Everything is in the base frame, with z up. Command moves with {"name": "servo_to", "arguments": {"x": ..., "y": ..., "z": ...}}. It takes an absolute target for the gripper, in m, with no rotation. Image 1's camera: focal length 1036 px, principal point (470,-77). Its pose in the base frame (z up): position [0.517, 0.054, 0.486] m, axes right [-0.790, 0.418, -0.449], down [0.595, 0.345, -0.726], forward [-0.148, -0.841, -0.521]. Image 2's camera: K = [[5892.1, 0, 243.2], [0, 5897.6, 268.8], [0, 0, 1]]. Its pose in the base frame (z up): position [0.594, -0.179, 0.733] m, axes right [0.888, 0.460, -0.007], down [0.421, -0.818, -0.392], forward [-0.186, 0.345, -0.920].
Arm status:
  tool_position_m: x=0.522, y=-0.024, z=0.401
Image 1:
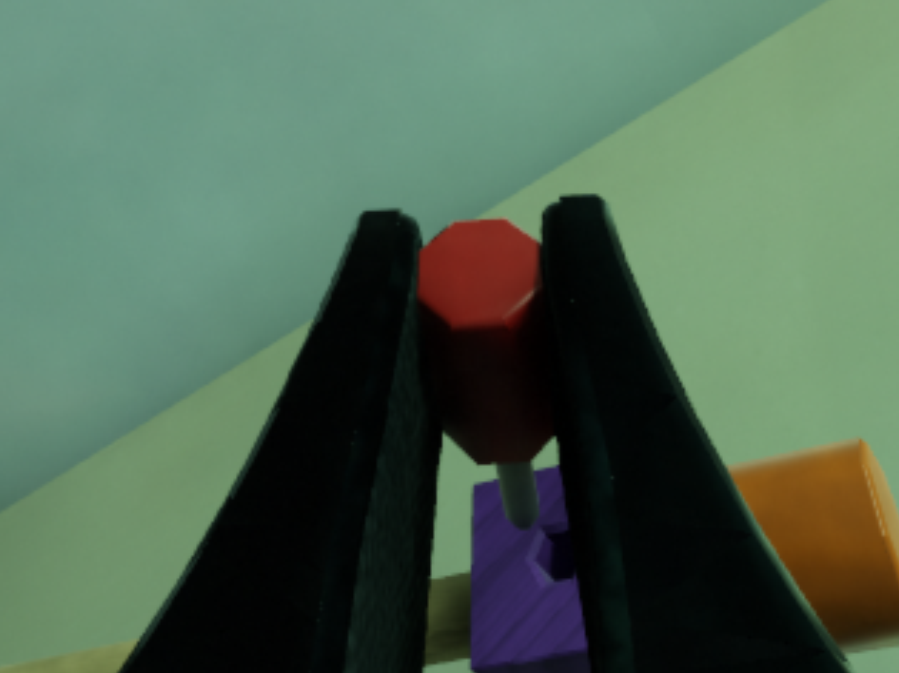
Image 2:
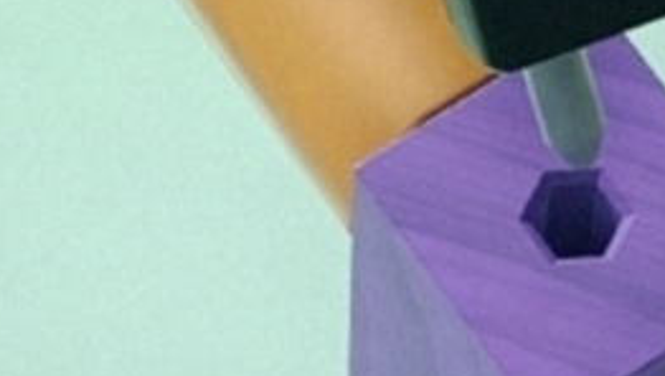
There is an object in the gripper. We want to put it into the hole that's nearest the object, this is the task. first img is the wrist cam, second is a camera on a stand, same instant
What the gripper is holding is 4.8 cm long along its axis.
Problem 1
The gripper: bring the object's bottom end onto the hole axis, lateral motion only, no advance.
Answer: {"name": "servo_to", "arguments": {"x": 0.522, "y": -0.024, "z": 0.401}}
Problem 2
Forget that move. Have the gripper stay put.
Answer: {"name": "servo_to", "arguments": {"x": 0.522, "y": -0.024, "z": 0.401}}
